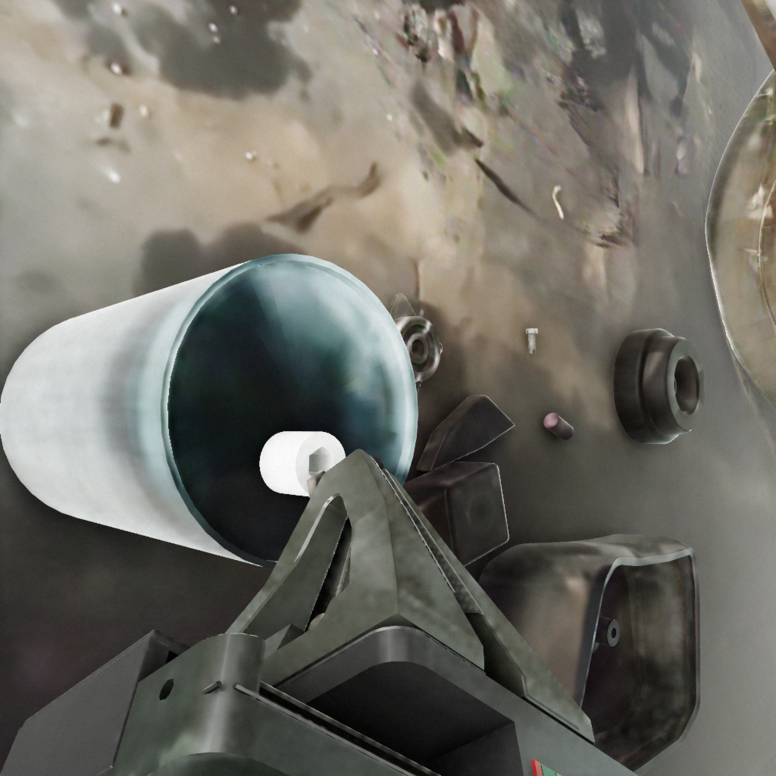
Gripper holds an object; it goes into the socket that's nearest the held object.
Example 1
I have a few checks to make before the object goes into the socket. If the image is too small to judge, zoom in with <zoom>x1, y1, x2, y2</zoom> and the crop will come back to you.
<zoom>240, 430, 390, 580</zoom>
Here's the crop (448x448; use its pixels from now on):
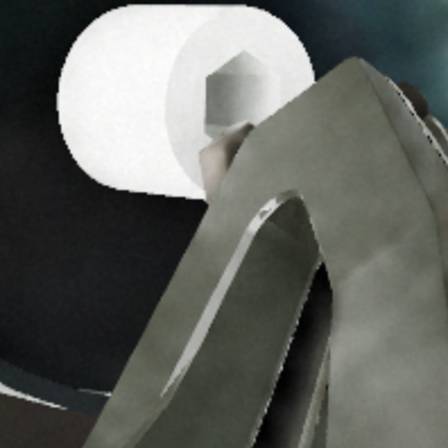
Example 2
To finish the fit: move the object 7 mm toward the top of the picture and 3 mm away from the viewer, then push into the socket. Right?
No. Tilt the object's tail end 18° toward the bottom of the picture, pivoting on its leading end. Then make that move, and guide it straight in.
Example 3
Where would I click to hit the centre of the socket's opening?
(242, 104)
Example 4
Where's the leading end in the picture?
(231, 177)
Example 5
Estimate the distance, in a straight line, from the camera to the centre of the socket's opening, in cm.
19.7 cm
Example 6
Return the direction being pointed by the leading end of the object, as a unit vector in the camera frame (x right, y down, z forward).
[-0.69, 0.34, 0.64]
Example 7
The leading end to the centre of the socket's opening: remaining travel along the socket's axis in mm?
3 mm
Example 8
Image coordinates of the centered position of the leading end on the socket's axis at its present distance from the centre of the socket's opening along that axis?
(263, 105)
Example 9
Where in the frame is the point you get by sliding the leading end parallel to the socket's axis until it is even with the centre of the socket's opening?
(211, 175)
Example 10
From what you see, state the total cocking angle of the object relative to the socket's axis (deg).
18
